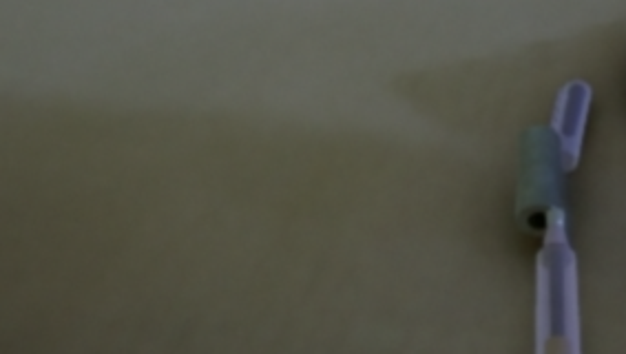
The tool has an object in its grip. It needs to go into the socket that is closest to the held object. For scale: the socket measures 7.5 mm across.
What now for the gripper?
Tilt the object's rear end 3.2° away from the camera, pivoting on its leading end. Shift the object 4.6 mm left and 14.2 mm away from the camera. Then slide it straight in.
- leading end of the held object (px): (555, 215)
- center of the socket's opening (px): (539, 220)
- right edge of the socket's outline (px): (552, 220)
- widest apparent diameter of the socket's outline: 25 px
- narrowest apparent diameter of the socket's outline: 17 px
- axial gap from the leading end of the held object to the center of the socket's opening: 10.8 mm
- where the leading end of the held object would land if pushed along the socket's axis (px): (554, 187)
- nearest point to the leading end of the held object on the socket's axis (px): (539, 248)
